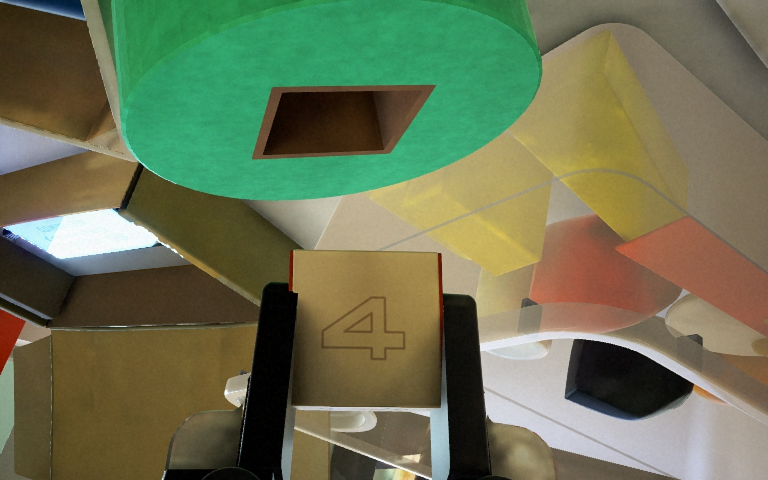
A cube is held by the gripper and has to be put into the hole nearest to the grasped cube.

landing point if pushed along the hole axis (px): (336, 108)
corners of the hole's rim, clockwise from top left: (281, 92), (423, 90), (384, 150), (262, 155)
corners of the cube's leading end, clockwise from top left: (288, 248), (441, 251), (427, 280), (299, 278)
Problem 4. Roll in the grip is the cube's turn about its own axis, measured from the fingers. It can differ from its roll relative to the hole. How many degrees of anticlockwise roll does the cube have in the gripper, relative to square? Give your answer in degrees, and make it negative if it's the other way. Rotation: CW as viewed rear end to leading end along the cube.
1
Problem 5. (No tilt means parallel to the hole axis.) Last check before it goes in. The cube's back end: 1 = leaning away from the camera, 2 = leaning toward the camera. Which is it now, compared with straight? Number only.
1
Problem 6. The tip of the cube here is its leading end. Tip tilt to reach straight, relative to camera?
2° away from the camera.
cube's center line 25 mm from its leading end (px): (362, 386)
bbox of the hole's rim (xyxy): [262, 90, 423, 155]
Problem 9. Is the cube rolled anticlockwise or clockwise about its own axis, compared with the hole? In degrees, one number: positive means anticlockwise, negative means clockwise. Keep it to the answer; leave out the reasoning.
14
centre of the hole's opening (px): (338, 124)
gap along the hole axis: 37.4 mm
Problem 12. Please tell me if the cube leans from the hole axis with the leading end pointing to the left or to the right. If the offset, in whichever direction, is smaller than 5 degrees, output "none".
right
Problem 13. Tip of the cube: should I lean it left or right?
Left.
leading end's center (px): (364, 266)
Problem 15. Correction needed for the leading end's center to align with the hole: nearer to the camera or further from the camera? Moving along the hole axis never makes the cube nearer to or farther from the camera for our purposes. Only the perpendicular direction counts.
further
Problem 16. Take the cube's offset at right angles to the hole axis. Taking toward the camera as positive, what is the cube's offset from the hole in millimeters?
8.1 mm
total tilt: 11 degrees
